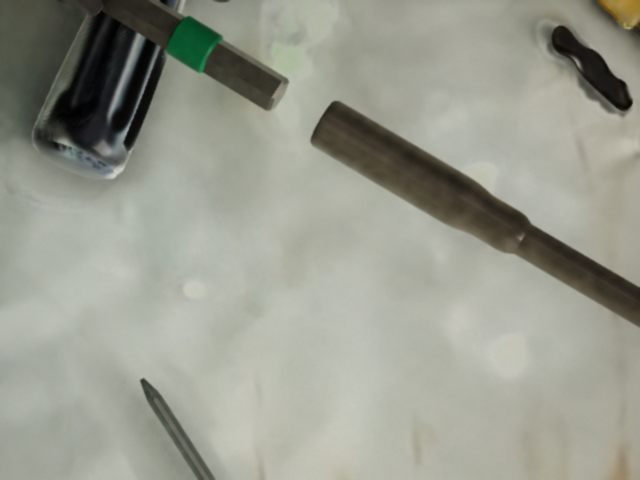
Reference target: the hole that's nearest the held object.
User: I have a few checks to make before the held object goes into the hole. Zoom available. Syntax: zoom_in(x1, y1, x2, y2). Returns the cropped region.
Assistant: zoom_in(140, 0, 340, 200)
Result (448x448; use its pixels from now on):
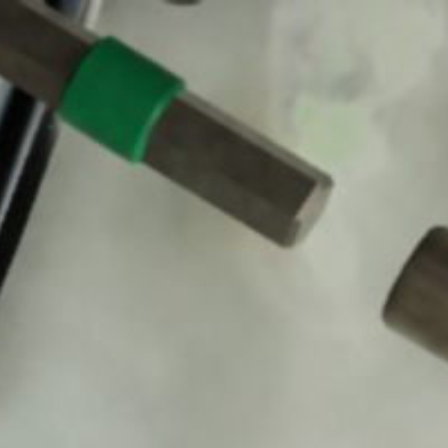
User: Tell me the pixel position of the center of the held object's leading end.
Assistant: (313, 215)
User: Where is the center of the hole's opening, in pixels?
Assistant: (409, 273)
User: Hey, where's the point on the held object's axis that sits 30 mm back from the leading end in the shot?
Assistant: (70, 68)
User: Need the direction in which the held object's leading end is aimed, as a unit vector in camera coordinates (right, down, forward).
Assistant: [0.85, 0.52, -0.12]
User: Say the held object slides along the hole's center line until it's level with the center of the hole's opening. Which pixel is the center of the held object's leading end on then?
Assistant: (402, 268)
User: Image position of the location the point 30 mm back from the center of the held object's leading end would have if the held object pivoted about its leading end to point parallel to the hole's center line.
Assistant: (68, 72)
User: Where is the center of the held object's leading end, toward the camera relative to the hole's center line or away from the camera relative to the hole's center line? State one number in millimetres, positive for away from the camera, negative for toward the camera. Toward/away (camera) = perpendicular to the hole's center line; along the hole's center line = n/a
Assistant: -6
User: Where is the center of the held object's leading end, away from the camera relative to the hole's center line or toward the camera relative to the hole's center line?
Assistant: toward
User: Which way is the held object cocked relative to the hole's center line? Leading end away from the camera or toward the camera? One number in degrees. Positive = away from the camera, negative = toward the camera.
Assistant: 0
